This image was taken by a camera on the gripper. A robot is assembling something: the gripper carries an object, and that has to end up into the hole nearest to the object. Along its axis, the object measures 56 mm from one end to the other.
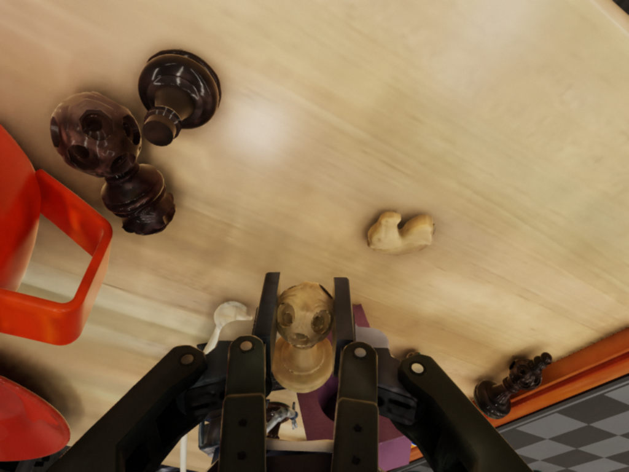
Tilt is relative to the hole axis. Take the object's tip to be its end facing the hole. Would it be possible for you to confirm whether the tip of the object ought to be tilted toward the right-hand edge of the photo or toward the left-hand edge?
It ought to be tilted toward the right-hand edge.

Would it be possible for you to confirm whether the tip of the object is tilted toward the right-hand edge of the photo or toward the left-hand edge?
It is tilted toward the left-hand edge.

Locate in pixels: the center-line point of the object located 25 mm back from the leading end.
(304, 337)

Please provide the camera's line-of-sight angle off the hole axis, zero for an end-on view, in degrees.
24.7

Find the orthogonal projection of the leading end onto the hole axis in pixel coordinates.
(344, 360)

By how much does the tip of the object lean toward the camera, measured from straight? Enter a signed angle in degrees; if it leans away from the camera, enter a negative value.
-2.6°

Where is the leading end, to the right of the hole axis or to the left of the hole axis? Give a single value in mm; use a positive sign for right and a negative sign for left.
-20.5

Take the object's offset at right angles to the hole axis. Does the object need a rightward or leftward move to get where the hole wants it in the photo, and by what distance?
Rightward, 20.5 mm

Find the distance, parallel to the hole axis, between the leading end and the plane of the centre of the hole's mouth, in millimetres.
36.1 mm

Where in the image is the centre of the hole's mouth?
(348, 392)

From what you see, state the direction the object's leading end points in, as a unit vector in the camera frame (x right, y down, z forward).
[-0.05, 0.69, 0.72]

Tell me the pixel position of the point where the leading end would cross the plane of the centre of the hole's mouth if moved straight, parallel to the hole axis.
(311, 395)

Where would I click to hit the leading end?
(302, 363)

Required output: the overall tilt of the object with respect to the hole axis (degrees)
9.4
